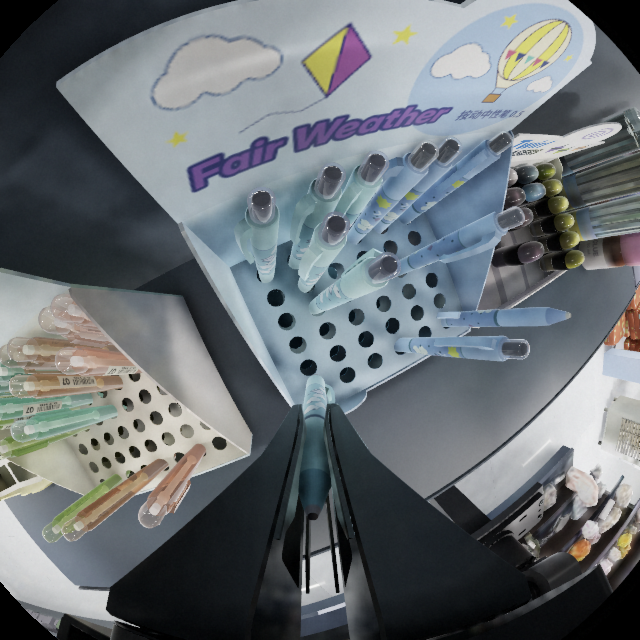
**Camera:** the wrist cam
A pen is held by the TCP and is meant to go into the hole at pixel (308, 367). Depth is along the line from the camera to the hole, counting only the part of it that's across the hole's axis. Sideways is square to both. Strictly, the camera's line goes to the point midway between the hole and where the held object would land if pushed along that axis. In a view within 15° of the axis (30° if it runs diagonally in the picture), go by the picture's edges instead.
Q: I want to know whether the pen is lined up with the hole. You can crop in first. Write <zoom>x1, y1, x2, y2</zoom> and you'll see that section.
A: <zoom>270, 330, 370, 430</zoom>
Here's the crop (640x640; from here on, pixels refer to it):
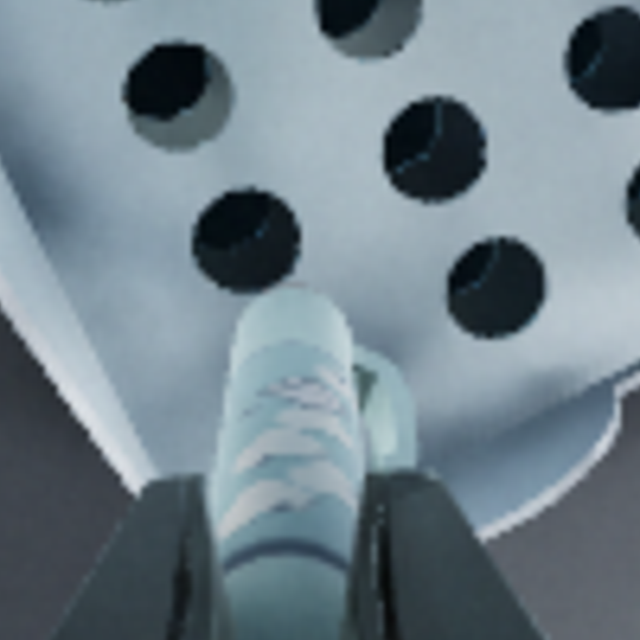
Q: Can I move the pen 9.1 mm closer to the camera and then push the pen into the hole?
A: No. Swing the pen's back end 6° right and 7° farther from the camera, pivoting on its leading end. Then make that move, and slide it straight in.
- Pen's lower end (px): (293, 316)
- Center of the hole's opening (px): (247, 242)
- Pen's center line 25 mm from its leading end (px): (291, 372)
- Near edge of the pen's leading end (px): (275, 282)
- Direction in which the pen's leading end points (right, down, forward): [-0.01, 0.00, 1.00]
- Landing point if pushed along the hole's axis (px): (290, 312)
